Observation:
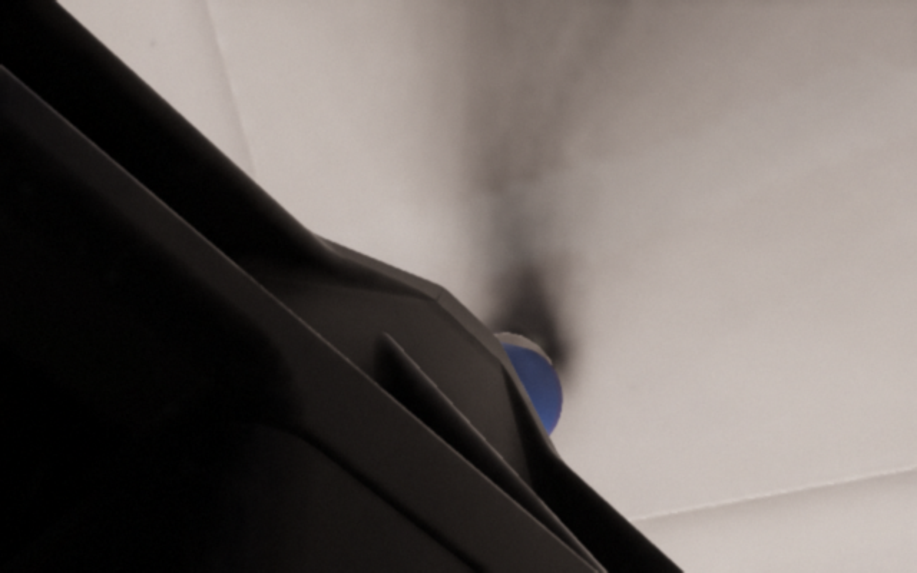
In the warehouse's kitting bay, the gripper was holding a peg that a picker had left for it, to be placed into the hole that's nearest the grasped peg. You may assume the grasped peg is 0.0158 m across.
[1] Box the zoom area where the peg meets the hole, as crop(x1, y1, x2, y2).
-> crop(420, 300, 640, 520)
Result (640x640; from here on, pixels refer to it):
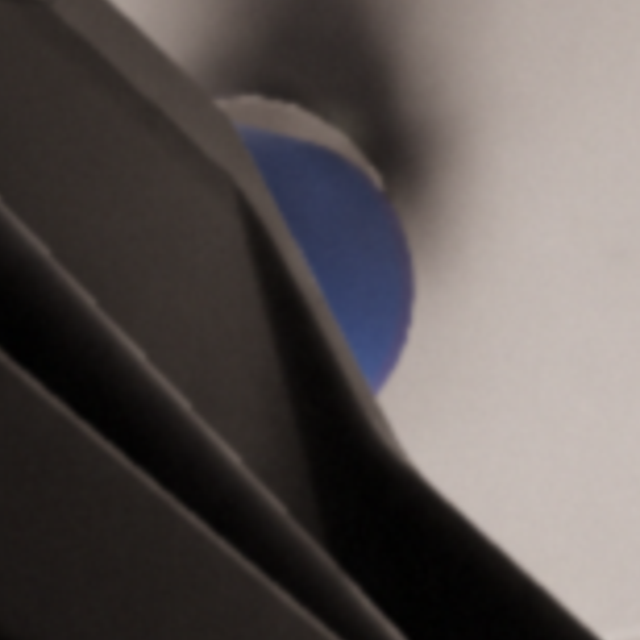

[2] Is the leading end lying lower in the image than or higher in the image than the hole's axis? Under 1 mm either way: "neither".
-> neither

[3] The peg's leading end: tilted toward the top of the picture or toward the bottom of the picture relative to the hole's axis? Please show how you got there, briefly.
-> Leading end at x=274, y=290
10 mm back along its center line: x=188, y=279
If it were straight, that would be at x=227, y=336
The difference has a component of 51.3 px toward the top of the picture
At about 20.34 px/mm, that's 51.3 / 20.34 = 2.5 mm
Its back end leans asin(2.5 / 10) = 14° that way, so its leading end points toward the bottom of the picture
So: Down

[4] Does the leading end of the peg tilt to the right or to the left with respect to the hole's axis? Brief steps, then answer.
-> Leading end at x=274, y=290
10 mm back along its center line: x=188, y=279
If it were straight, that would be at x=227, y=336
The difference has a component of 41.2 px to the left
At about 20.14 px/mm, that's 41.2 / 20.14 = 2.0 mm
Its back end leans asin(2.0 / 10) = 12° that way, so its leading end points to the right
So: Right
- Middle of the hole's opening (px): x=245, y=253
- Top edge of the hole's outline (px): x=246, y=97
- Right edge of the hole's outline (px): x=401, y=262
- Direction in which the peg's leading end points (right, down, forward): [0.46, 0.16, 0.87]
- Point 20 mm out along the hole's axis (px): x=144, y=340
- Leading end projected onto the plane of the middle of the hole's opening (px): x=296, y=269
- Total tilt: 19°
